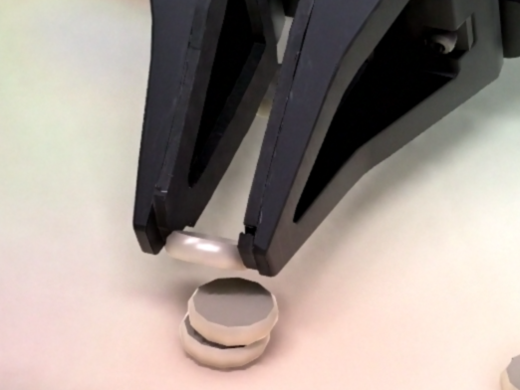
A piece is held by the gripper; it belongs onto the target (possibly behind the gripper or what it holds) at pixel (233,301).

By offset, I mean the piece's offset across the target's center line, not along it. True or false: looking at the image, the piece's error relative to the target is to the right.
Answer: False
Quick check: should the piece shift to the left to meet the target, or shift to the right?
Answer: It should shift to the right.
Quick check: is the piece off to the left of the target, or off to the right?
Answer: It's off to the left.
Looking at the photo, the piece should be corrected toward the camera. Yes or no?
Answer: Yes
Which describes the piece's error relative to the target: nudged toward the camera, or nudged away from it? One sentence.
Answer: It's nudged away from the camera.
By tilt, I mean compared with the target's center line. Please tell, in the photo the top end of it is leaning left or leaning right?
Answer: right
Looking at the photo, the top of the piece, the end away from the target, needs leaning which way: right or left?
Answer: left
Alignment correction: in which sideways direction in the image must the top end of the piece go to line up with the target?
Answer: Left
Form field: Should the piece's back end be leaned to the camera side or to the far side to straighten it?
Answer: The back end should be leaned 33° to the camera side.
